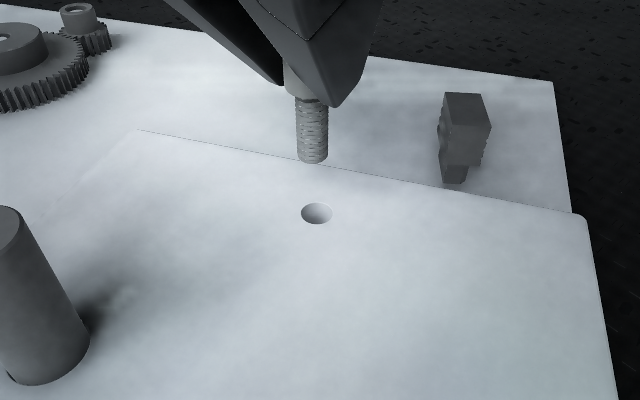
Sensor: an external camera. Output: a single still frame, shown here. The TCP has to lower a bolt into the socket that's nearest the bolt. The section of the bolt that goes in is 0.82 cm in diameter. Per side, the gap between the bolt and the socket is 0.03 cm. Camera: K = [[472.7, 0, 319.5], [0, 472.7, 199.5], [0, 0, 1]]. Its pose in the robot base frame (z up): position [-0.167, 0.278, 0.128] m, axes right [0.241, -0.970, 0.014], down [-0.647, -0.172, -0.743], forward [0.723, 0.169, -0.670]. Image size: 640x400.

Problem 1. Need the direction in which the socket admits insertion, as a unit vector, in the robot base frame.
[0.00, 0.00, -1.00]
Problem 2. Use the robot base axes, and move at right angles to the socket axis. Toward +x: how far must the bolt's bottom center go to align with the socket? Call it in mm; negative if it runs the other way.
-1.9
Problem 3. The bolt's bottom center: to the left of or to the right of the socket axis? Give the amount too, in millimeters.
1.3 mm left
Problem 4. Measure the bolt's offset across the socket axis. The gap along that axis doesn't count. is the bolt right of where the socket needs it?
no
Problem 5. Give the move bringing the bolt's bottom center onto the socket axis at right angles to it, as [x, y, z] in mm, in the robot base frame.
[-1.9, -1.8, 0.0]
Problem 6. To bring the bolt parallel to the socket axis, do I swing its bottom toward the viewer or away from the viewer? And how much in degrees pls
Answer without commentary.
1° toward
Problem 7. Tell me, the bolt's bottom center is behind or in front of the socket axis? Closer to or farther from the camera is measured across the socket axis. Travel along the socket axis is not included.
Behind
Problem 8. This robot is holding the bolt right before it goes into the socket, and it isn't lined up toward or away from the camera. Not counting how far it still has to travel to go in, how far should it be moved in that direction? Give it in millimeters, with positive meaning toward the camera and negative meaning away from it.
+2.3 mm
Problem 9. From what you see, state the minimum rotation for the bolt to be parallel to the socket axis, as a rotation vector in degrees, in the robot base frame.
[1, 1, 0]
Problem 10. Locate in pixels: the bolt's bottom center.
(312, 154)
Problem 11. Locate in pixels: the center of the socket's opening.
(316, 212)
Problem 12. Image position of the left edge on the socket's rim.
(301, 212)
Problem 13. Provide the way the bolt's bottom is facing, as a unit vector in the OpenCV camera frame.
[0.00, 0.73, 0.68]
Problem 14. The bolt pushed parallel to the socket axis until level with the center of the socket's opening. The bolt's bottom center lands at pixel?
(312, 207)
